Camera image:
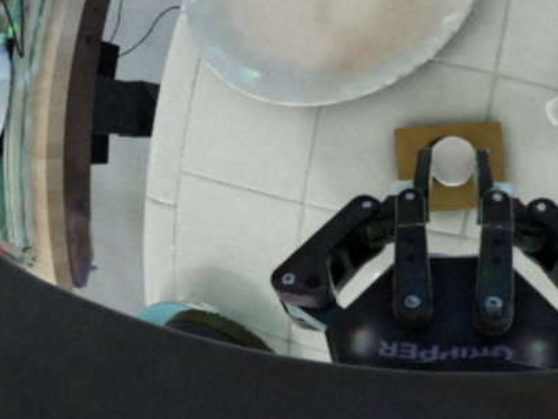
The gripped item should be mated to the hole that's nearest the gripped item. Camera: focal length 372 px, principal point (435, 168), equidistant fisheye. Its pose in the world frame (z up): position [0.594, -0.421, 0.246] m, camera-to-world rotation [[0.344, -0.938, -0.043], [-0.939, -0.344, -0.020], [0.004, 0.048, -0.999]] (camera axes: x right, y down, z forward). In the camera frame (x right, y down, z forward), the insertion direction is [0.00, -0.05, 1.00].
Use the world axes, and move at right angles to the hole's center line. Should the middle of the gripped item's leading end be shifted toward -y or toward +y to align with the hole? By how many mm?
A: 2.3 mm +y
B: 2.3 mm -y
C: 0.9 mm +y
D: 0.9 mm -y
A
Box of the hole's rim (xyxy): [422, 136, 470, 184]
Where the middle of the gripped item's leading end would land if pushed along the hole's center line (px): (450, 161)
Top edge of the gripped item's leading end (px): (452, 139)
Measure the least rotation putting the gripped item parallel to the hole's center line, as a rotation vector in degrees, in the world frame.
[4, -6, 0]
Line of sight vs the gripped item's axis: 6°
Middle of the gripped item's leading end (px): (452, 162)
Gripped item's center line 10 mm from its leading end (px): (452, 160)
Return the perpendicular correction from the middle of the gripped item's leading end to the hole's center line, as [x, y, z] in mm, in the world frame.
[-0.3, 2.3, 0.0]
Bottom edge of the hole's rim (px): (446, 184)
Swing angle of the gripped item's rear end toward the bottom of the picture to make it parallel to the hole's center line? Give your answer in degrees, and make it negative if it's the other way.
7
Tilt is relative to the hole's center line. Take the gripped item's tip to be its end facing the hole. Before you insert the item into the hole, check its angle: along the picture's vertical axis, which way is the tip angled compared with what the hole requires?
Down
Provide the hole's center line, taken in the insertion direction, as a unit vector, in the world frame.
[0.00, 0.00, -1.00]
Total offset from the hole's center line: 2.3 mm
